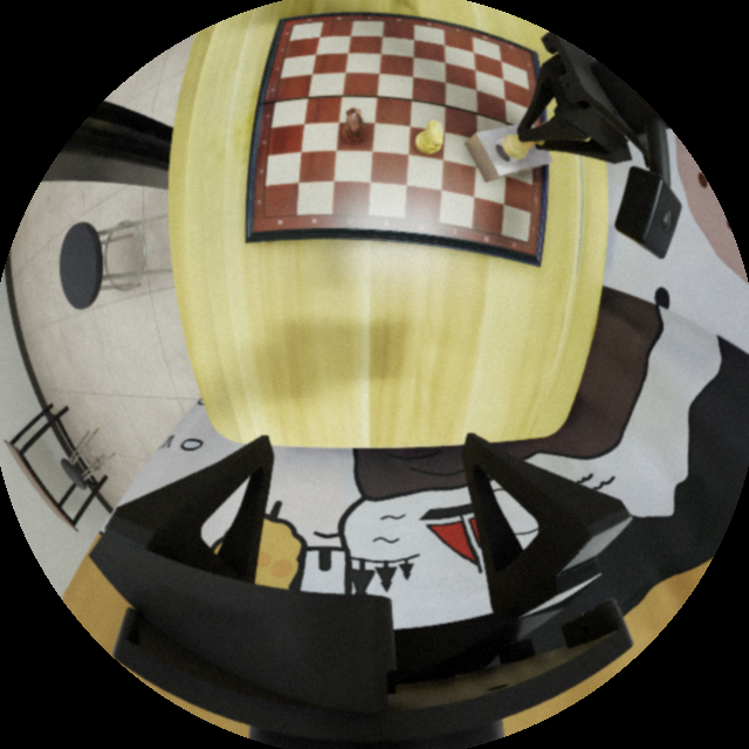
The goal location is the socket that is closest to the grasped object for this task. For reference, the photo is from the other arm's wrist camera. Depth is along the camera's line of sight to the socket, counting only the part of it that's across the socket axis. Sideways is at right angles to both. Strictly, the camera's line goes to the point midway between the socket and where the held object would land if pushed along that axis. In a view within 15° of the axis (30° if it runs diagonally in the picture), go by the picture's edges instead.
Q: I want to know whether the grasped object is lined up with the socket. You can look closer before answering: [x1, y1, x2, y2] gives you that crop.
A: [430, 80, 550, 200]
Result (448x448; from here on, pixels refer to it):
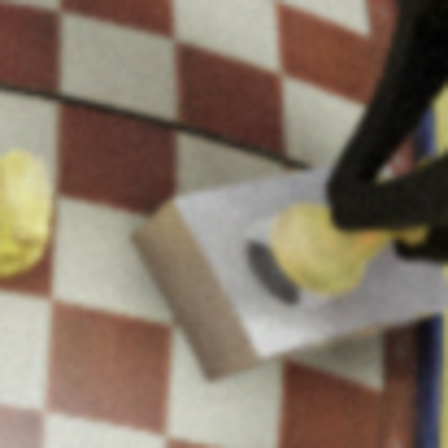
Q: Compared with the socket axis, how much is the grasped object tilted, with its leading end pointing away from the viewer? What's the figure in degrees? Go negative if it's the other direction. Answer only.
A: -14.4
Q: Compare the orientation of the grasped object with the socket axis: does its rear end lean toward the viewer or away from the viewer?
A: Away
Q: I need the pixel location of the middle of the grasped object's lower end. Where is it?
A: (306, 255)
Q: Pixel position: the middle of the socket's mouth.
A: (291, 262)
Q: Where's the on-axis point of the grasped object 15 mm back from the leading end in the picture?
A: (344, 235)
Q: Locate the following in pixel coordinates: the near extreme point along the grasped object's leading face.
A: (282, 269)
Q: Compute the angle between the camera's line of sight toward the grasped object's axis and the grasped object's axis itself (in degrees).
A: 51.6°
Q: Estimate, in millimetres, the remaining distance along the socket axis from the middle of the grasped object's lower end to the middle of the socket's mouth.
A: 8 mm
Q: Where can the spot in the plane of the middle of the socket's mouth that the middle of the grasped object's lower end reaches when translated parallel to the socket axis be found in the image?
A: (292, 263)
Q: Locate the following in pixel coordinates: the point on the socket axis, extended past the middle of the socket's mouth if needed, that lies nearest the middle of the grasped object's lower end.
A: (305, 254)
